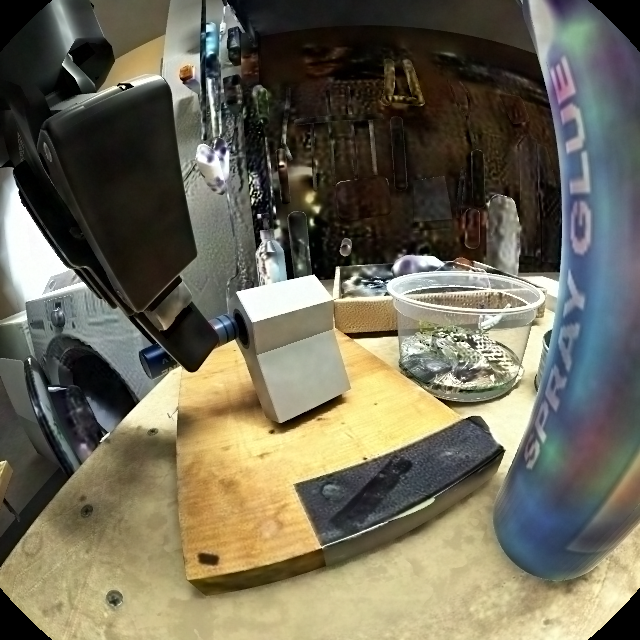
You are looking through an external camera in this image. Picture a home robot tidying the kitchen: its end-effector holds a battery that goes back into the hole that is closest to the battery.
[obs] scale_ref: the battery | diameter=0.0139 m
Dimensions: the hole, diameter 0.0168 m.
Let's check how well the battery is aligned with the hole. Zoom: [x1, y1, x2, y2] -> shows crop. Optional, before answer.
[110, 240, 270, 400]
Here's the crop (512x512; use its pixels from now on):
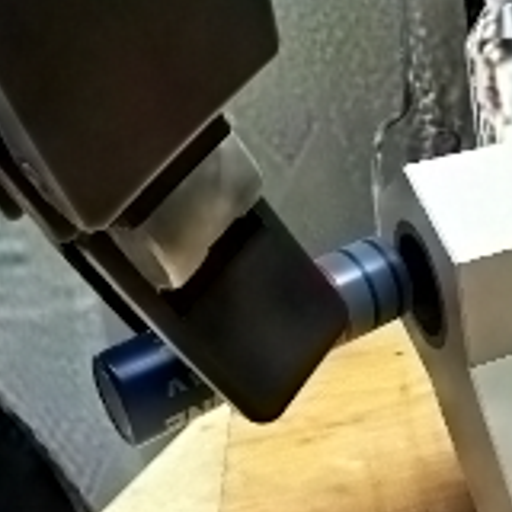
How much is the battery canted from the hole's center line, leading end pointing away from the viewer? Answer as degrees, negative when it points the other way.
15.7
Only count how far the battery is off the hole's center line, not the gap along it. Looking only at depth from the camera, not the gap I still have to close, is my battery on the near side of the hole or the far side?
It's on the far side.
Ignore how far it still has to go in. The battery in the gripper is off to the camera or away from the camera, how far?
Away from the camera, 7.1 mm.
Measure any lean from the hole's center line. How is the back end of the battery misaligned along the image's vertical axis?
Tilted down
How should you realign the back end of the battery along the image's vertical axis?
Tilt it up
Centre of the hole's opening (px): [418, 285]
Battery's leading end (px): [393, 273]
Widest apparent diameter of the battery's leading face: 84 px
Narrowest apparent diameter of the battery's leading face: 43 px
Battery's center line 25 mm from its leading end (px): [263, 332]
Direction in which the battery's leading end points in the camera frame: [0.59, -0.33, 0.73]
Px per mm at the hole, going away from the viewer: 1.9
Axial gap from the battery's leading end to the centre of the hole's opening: 1.5 mm
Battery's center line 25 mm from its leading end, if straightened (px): [245, 316]
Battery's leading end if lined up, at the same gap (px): [410, 287]
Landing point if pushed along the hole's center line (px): [401, 270]
